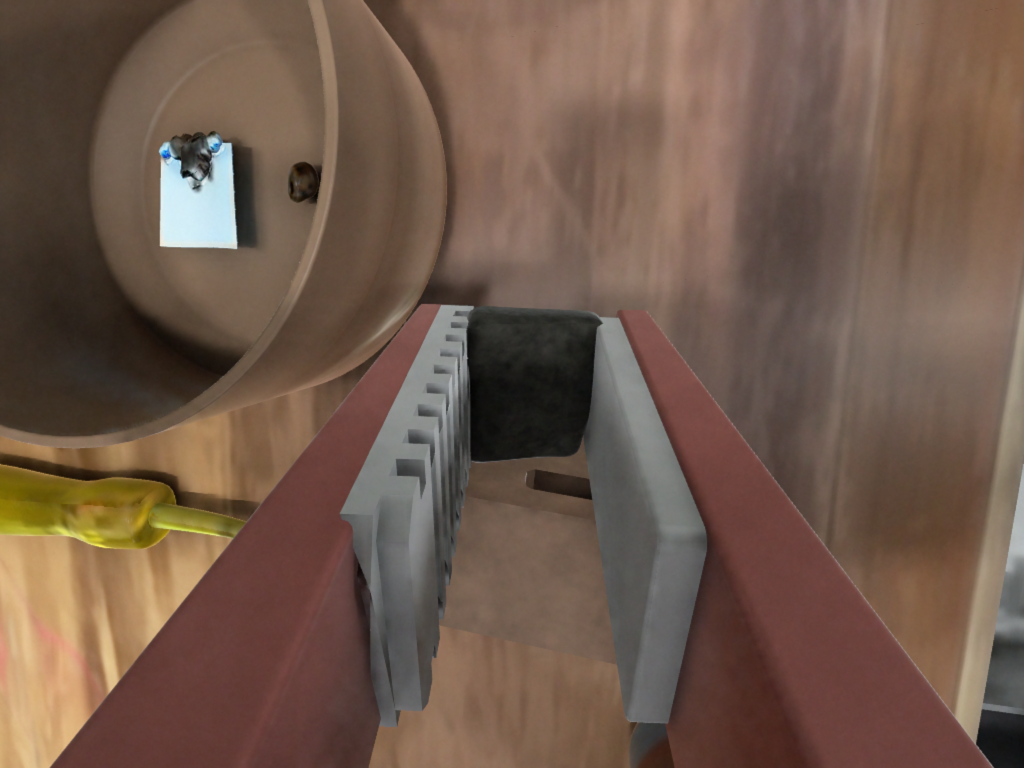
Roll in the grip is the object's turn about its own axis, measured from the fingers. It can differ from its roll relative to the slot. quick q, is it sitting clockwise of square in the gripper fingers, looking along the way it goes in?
no

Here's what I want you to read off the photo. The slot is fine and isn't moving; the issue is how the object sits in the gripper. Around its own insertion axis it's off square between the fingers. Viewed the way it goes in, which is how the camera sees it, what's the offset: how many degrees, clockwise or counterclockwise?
11 degrees counterclockwise

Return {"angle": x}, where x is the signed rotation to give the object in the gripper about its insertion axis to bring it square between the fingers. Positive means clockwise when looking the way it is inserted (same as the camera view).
{"angle": 11}

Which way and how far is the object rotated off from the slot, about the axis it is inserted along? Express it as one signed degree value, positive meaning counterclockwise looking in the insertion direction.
+20°

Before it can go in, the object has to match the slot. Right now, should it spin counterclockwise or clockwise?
clockwise

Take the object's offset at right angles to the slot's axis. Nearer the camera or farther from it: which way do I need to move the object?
Farther from it.

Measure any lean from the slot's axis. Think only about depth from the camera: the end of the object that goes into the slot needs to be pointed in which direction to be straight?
Toward the camera

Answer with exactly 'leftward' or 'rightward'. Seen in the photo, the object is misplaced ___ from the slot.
leftward

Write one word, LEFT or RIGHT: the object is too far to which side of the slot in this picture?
LEFT

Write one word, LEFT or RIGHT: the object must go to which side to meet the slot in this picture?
RIGHT
